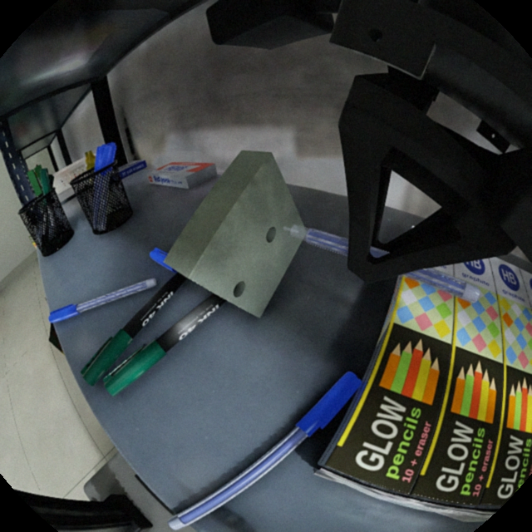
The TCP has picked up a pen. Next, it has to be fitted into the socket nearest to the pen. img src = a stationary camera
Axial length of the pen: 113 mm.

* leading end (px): (283, 227)
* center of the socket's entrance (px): (271, 234)
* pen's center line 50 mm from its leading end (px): (362, 252)
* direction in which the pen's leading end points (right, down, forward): [-0.76, -0.32, 0.56]
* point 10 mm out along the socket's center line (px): (284, 239)
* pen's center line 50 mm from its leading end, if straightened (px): (363, 254)
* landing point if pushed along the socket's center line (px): (273, 224)
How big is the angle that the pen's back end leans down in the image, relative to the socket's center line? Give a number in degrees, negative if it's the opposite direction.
-0.7
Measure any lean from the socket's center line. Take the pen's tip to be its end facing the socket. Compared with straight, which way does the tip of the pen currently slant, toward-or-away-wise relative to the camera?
Away from the camera
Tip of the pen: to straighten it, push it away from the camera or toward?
Toward
